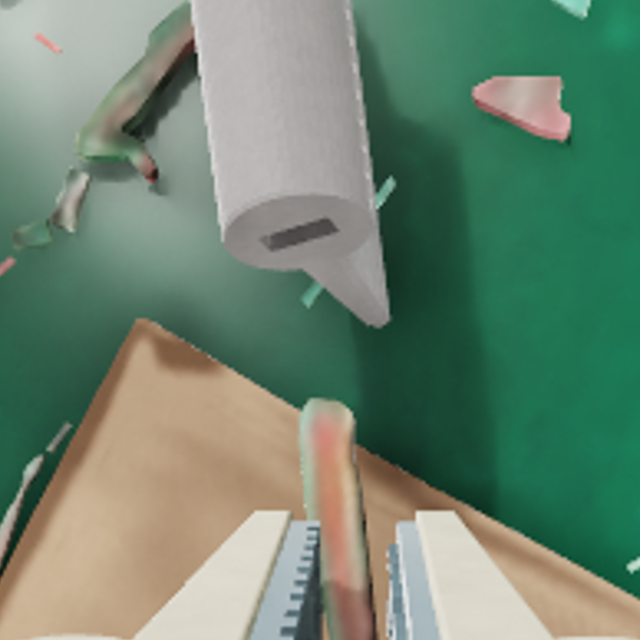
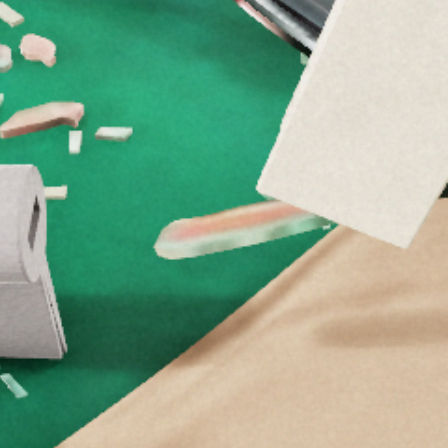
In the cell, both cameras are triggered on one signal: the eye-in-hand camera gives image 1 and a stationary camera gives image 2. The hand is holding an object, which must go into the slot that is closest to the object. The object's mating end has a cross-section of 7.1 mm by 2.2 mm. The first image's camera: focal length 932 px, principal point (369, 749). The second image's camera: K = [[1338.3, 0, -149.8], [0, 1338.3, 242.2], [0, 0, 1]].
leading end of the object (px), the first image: (321, 400)
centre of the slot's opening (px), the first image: (298, 235)
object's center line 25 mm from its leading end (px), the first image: (346, 594)
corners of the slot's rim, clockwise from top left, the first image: (257, 238), (328, 216), (339, 231), (271, 252)
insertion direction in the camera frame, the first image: [-0.13, -0.99, -0.06]
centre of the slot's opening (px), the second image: (34, 224)
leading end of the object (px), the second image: (156, 245)
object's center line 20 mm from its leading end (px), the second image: (294, 214)
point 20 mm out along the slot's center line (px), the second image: (170, 223)
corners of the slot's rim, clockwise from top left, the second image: (36, 193), (40, 210), (31, 254), (27, 237)
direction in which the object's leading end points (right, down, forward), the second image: [-0.86, 0.22, 0.46]
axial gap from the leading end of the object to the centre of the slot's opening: 17.8 mm
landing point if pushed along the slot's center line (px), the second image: (37, 244)
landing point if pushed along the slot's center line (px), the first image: (302, 250)
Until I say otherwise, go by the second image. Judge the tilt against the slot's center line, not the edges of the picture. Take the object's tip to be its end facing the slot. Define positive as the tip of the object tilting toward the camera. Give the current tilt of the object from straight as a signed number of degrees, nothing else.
-8
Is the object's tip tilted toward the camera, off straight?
No.
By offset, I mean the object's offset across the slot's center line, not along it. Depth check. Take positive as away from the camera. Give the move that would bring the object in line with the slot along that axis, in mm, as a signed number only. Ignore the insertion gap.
-2.1
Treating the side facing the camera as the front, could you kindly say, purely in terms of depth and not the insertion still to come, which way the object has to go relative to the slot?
Toward the front
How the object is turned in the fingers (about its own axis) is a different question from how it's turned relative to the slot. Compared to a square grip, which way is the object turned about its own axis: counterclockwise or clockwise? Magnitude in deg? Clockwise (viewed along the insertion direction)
counterclockwise, 10°
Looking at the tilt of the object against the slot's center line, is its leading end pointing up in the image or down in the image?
down
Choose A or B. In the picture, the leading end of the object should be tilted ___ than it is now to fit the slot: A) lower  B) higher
B
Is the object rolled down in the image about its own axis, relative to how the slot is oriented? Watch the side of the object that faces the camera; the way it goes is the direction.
no
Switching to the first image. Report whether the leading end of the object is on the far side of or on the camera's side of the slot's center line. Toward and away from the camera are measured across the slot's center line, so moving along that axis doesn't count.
far side
